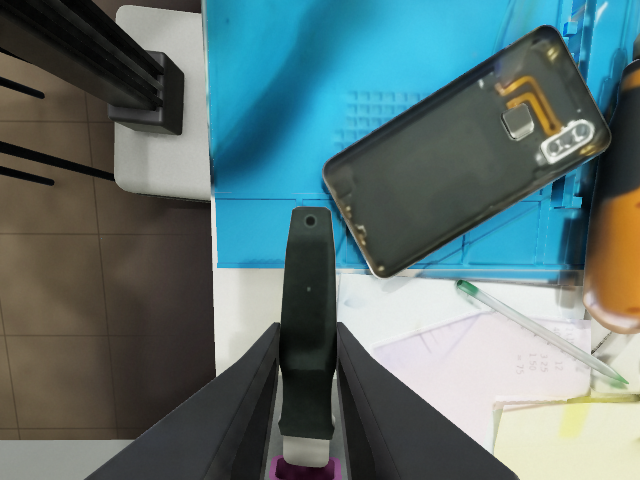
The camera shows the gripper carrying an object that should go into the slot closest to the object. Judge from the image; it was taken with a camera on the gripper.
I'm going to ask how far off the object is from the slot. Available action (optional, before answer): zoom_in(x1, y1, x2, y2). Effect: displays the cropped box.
zoom_in(190, 200, 470, 480)
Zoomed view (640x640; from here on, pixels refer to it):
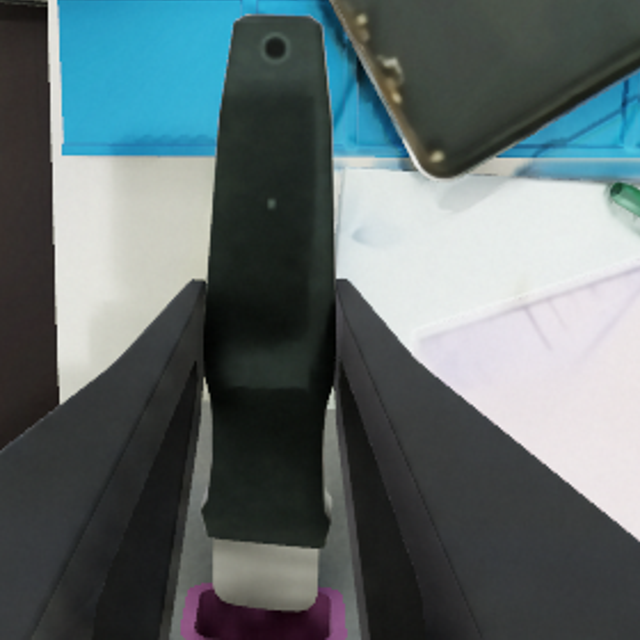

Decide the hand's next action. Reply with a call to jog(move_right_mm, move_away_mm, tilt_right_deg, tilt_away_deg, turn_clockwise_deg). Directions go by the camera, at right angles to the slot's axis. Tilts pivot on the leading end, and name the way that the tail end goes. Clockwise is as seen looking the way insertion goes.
jog(0.1, 0.4, 1, -1, -5)

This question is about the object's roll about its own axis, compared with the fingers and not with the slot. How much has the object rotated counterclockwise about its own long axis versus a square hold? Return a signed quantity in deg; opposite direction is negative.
-7

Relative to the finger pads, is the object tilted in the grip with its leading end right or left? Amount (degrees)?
Left, 1°

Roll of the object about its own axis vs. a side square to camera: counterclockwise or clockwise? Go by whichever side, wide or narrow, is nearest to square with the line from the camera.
Clockwise

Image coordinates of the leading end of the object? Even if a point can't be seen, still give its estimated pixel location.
[264, 607]

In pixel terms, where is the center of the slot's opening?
[264, 613]

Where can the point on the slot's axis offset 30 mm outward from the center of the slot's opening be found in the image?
[269, 480]

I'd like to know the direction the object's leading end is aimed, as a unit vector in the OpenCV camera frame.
[-0.03, 0.99, 0.10]

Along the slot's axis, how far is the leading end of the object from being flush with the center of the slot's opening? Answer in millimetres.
1.8 mm

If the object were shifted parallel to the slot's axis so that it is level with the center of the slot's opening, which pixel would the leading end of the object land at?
[263, 615]

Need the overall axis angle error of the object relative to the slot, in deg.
1°
